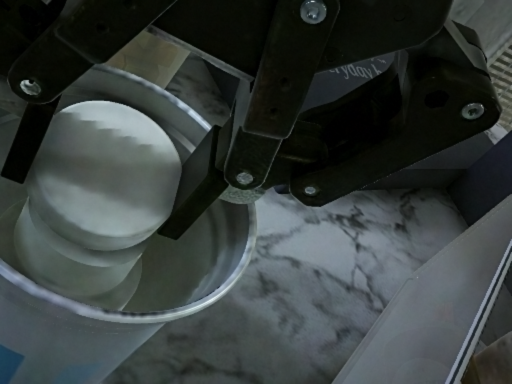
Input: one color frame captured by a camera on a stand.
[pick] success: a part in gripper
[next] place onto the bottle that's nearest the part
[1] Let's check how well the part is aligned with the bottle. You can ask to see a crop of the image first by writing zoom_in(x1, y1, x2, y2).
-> zoom_in(0, 30, 250, 280)
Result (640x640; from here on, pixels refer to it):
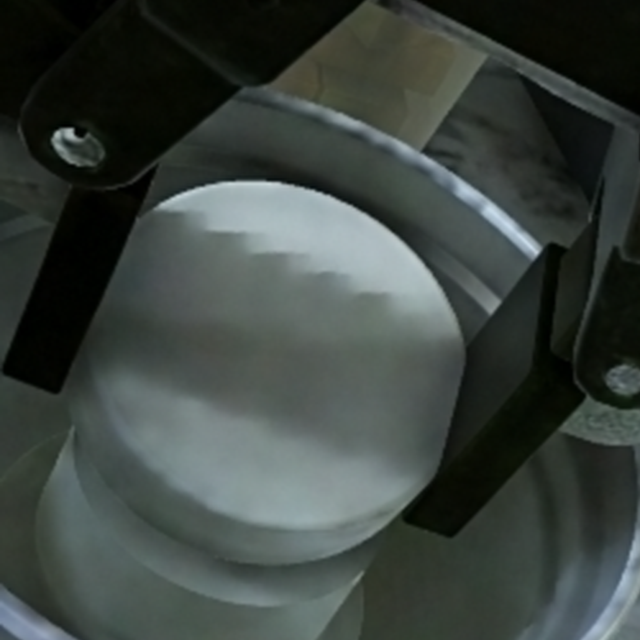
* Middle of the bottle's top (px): [240, 468]
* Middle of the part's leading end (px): [260, 389]
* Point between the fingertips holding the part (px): [252, 409]
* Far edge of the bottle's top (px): [294, 370]
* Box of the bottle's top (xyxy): [74, 346, 390, 604]
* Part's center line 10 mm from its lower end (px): [283, 356]
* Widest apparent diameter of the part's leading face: 381 px
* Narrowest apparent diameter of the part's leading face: 328 px
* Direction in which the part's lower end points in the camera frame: [-0.48, 0.38, 0.79]
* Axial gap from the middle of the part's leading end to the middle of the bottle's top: 7 mm
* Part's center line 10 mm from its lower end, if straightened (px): [288, 338]
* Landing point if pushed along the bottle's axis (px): [242, 422]

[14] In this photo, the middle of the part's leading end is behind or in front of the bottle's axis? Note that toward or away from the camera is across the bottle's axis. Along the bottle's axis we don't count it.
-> Behind

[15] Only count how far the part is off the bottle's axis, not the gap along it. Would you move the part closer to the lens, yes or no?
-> Yes

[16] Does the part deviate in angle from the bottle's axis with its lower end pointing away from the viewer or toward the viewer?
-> Away

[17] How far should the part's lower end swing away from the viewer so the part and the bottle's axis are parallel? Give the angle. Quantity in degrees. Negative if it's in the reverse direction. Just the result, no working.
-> -16.9
